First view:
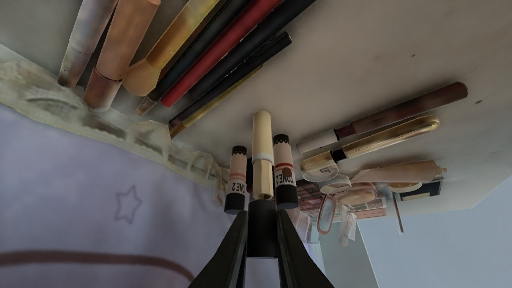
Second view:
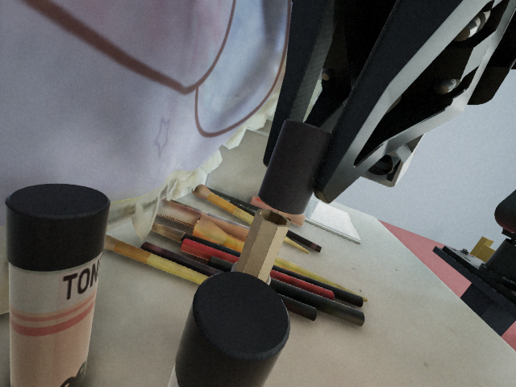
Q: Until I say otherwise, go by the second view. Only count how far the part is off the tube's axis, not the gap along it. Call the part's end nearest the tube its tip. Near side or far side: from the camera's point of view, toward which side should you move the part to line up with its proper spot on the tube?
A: Near side

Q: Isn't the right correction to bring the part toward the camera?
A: Yes

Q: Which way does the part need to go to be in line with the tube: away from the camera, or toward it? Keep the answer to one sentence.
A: It needs to go toward the camera.
